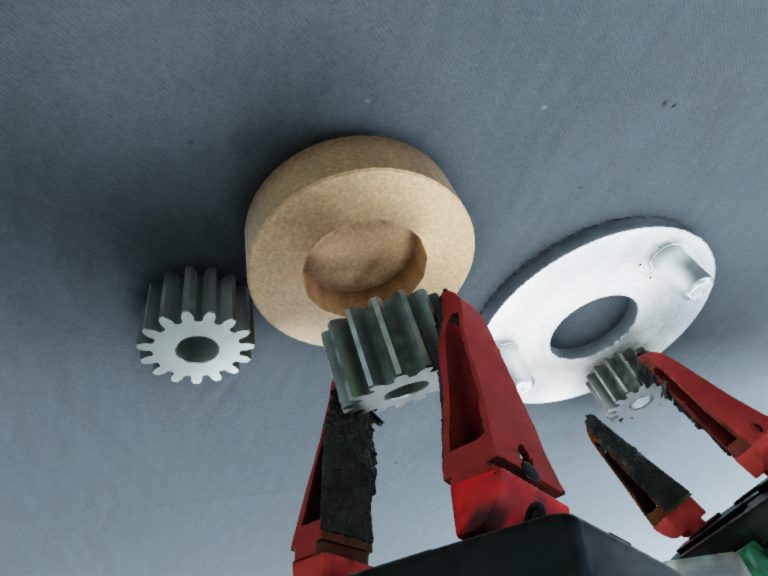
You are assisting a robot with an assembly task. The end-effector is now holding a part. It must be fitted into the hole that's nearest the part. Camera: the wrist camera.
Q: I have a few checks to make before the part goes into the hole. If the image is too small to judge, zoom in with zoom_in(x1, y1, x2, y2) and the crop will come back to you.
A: zoom_in(180, 120, 490, 430)
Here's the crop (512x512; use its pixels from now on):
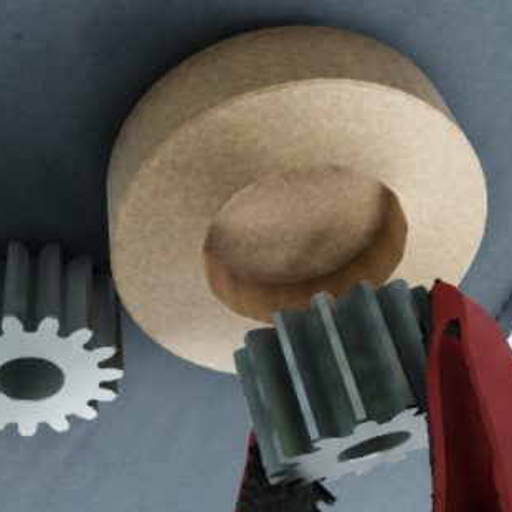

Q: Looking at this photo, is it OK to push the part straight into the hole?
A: No. Tilt the part's rear end 21° toward the camera, pivoting on its leading end. Then slide it straight in.
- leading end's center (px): (333, 330)
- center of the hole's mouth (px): (307, 251)
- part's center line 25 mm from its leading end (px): (373, 446)
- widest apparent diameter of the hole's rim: 210 px
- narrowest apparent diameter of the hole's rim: 155 px
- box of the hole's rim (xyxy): [201, 164, 407, 324]
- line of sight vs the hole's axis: 43°
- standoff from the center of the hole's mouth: 25.0 mm
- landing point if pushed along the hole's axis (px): (308, 251)
